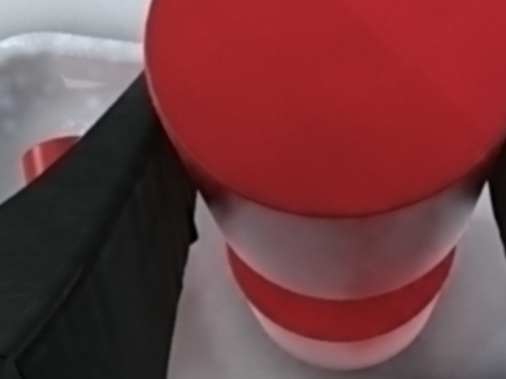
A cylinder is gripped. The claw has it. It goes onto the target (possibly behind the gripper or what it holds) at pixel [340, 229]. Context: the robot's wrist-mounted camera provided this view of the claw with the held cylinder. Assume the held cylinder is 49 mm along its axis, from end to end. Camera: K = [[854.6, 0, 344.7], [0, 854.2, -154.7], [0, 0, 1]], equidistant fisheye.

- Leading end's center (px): [342, 167]
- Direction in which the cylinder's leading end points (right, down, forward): [0.01, 0.65, 0.76]
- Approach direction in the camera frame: [0.01, 0.66, 0.75]
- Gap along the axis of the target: 2.83 cm
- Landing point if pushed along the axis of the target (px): [343, 216]
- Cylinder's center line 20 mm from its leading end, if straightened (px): [341, 120]
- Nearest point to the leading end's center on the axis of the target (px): [338, 182]
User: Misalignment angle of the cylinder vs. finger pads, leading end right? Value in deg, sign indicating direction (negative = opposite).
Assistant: 1
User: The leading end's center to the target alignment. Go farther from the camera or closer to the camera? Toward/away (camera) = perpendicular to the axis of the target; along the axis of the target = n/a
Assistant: Closer
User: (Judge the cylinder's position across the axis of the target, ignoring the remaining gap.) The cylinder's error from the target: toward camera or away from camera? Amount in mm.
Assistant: Away from camera, 2.6 mm.
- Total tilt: 1°
